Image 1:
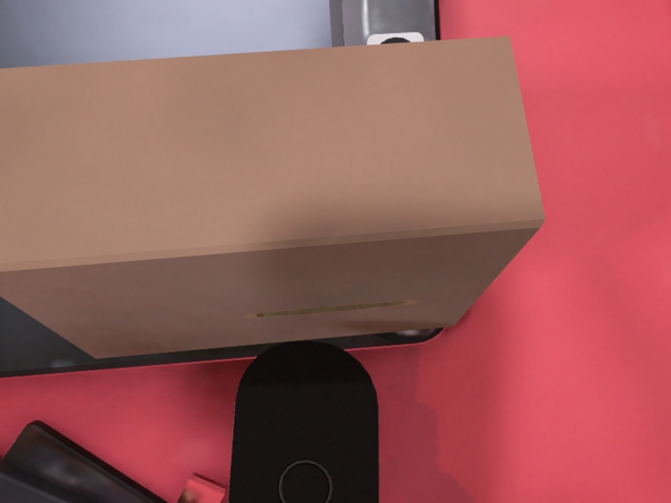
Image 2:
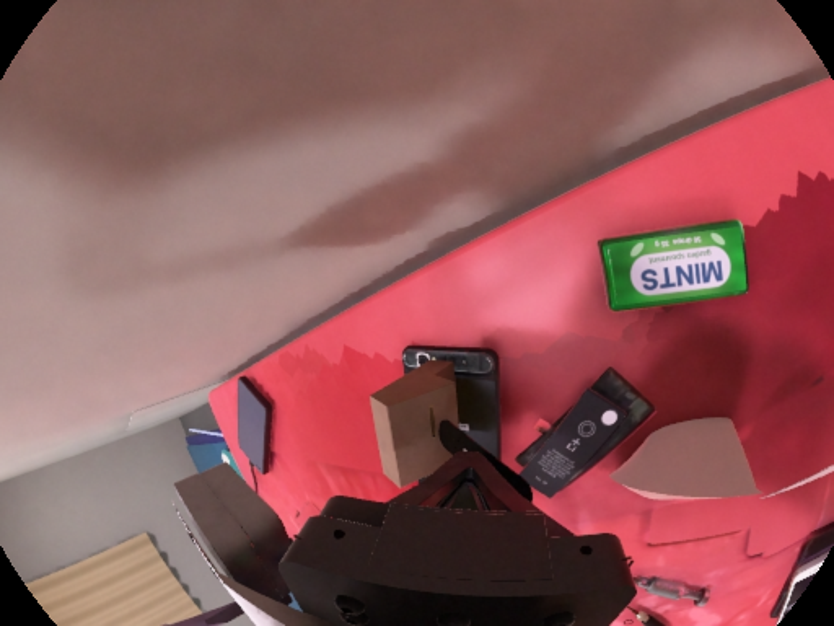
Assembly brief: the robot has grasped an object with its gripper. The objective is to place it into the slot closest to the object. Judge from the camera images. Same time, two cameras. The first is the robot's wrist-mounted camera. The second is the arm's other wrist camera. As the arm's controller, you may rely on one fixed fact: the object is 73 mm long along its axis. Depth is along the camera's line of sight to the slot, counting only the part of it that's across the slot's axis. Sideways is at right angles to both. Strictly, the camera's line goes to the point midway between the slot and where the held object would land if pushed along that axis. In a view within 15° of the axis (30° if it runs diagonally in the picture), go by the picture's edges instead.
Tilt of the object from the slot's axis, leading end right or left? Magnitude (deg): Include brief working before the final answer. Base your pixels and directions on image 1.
Leading end at (309, 342)
10 mm back along its center line: (306, 421)
If it were straight, that would be at (316, 422)
The difference has a component of 9.5 px left
At about 8.25 px/mm, that's 9.5 / 8.25 = 1.2 mm
Its tail end leans asin(1.2 / 10) = 7° that way, so its leading end points right
Answer: 7 degrees right

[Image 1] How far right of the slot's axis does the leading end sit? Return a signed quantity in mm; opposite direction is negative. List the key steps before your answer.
Leading end at (309, 342), slot at (332, 309)
Gap along the axis ≈ 3.5 mm
Pushed straight in, it lands at (306, 315)
Its miss has a component of 26.0 px left
Scale that way ≈ 7.93 px/mm
Offset = 26.0 / 7.93 = 3.3 mm
Answer: -3.3

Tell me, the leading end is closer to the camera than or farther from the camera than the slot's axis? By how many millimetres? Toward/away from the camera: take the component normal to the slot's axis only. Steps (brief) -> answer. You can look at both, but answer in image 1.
Image 1: leading end at (309, 342), slot at (332, 309)
Image 2: leading end at (439, 428), slot at (432, 422)
Let g be the gap along the axis, d the offset away from image 1's camera, and s the offset to the right in image 1
s ≈ -3.3 mm
In image 1 it looks 3.8 mm out along the axis: 0.97 g + 0.23 d = 3.8
In image 2 it looks 1.0 mm across the axis (down is positive): -0.71 d - 0.7 s = 1.0
Solving: g = 3.5 mm, d = 1.8 mm
Answer: 1.8 mm farther

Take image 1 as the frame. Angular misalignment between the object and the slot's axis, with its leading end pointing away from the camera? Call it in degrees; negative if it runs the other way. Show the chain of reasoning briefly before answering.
Leading end at (309, 342)
10 mm back along its center line: (306, 421)
If it were straight, that would be at (316, 422)
The difference has a component of 0.8 px closer to the camera
At about 0.76 px/mm, that's 0.8 / 0.76 = 1.1 mm
Its tail end leans asin(1.1 / 10) = 6° that way, so its leading end points farther from the camera
Answer: 6
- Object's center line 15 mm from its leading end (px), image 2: (454, 440)
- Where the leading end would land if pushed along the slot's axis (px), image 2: (436, 426)
